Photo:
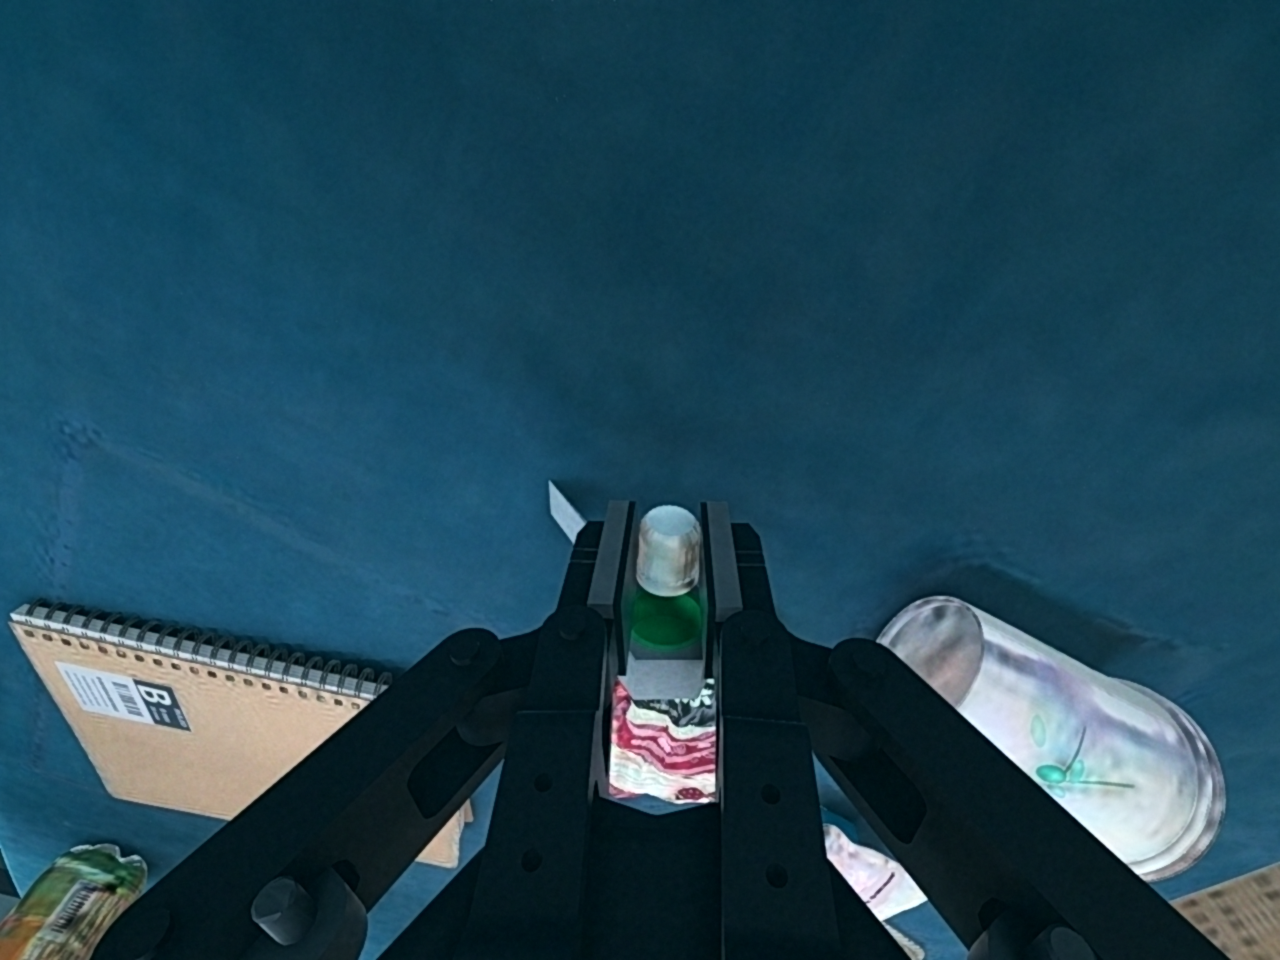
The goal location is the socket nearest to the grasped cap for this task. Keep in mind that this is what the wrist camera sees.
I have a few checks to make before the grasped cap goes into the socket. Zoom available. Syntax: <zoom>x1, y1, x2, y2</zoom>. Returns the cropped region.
<zoom>560, 490, 780, 710</zoom>
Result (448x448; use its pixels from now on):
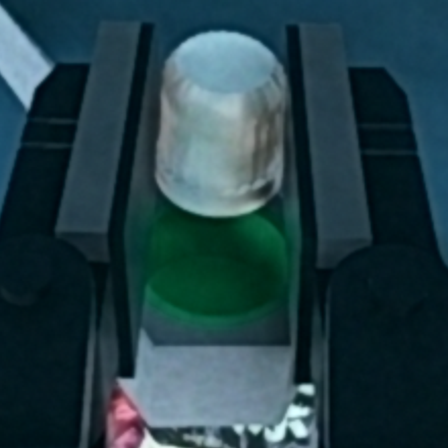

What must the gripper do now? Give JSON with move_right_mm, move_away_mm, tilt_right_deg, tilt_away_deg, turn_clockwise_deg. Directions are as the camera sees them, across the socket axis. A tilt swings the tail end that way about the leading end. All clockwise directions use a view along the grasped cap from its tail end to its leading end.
{"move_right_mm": 0.5, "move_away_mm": -2.1, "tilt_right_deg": 1, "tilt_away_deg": 1, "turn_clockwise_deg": 0}

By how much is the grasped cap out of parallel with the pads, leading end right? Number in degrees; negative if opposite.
-3
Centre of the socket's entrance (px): (214, 256)
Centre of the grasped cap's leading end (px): (218, 171)
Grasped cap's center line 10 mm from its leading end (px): (222, 111)
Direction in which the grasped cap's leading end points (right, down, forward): [-0.02, 0.83, 0.56]
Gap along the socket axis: 13 mm
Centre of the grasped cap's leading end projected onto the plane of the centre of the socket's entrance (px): (212, 244)
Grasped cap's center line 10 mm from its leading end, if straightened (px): (224, 110)
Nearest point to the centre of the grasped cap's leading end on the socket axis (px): (221, 183)
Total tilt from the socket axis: 2°
